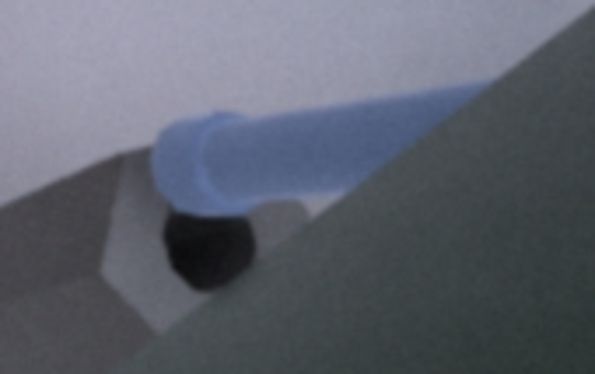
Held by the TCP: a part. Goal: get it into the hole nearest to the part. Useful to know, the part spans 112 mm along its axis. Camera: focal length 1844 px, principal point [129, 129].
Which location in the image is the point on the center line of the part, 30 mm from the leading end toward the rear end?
[390, 143]

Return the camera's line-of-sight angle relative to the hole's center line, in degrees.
29°

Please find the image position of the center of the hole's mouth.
[208, 242]

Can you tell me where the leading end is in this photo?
[189, 167]

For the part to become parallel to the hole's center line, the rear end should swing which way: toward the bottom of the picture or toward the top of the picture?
Up

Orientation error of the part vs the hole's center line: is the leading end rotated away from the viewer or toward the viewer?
Away

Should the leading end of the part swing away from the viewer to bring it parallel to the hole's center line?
No

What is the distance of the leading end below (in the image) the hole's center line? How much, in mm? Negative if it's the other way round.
-5.8

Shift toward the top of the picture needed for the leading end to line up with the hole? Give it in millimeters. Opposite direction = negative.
-5.8

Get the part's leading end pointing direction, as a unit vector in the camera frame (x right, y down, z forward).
[-0.36, 0.07, 0.93]

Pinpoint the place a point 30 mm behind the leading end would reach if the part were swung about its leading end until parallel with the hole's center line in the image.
[417, 76]

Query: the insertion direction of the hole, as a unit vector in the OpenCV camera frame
[-0.42, 0.20, 0.89]

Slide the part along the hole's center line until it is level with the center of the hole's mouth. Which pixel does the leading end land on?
[165, 177]

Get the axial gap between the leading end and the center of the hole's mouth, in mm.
4.2 mm

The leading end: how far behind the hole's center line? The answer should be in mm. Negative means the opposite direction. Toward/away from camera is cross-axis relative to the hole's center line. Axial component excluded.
-1.6

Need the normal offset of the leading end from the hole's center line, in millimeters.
6.0 mm
